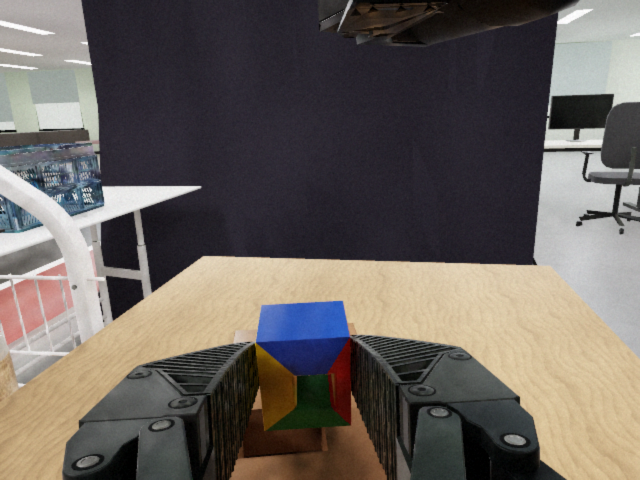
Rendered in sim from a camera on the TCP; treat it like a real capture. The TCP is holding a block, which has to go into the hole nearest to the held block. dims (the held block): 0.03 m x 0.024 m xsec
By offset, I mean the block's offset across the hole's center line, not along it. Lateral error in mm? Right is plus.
10 mm
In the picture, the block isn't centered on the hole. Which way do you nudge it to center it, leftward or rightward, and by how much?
Leftward, 10 mm
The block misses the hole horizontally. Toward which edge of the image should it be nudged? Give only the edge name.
left
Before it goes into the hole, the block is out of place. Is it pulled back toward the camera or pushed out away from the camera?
Pushed out
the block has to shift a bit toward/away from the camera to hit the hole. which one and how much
toward, 1 mm
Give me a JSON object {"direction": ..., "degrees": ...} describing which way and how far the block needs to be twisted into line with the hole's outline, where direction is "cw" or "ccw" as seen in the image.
{"direction": "ccw", "degrees": 3}
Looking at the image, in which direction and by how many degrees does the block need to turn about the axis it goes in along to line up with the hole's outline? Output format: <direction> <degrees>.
counterclockwise 3
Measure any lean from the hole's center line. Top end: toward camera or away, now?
toward
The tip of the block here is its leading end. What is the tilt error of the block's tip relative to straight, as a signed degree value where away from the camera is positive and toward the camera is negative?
+5°
